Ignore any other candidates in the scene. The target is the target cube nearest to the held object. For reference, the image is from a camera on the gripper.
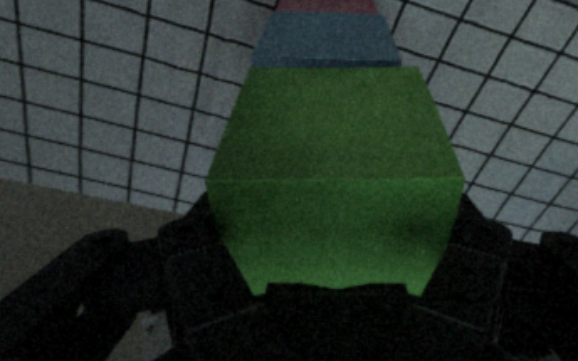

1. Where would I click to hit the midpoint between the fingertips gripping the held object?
(335, 198)
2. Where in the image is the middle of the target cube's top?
(324, 123)
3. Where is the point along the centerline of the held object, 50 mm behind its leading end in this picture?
(335, 211)
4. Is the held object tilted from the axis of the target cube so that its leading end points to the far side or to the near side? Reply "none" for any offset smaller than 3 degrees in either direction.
none
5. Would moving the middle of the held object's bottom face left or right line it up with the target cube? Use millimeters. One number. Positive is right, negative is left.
-5.0
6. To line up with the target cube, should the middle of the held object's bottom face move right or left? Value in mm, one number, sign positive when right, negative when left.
-5.0
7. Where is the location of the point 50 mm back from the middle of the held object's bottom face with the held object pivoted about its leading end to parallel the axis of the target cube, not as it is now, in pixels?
(335, 209)
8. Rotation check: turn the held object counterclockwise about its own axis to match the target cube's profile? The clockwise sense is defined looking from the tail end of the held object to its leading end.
no
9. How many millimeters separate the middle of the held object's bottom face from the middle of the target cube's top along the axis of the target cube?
12.3 mm
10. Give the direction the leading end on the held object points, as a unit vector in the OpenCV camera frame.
[-0.02, -0.54, 0.84]
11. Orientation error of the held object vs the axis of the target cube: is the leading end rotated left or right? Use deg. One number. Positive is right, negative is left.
0
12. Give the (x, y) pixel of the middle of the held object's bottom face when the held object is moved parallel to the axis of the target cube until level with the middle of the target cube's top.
(334, 118)
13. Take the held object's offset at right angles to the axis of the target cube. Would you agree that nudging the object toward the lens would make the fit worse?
Yes
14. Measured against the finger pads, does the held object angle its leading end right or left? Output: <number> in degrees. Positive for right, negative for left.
-1
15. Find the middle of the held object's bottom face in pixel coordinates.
(334, 132)
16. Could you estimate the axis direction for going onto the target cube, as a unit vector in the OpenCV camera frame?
[-0.02, -0.52, 0.85]
